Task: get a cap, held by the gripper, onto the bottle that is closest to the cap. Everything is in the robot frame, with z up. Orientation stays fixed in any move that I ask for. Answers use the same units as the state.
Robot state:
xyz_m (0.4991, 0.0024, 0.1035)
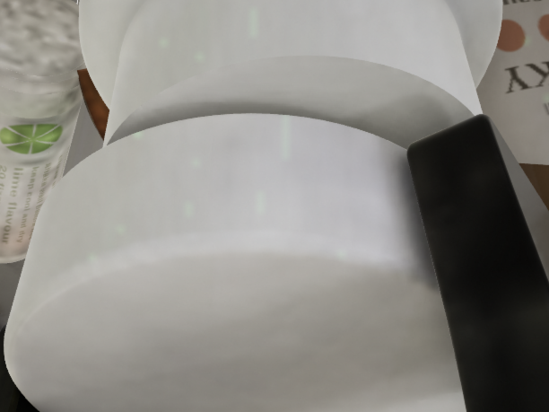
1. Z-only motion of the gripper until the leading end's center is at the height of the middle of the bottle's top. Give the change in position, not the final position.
(0.0000, 0.0000, -0.0042)
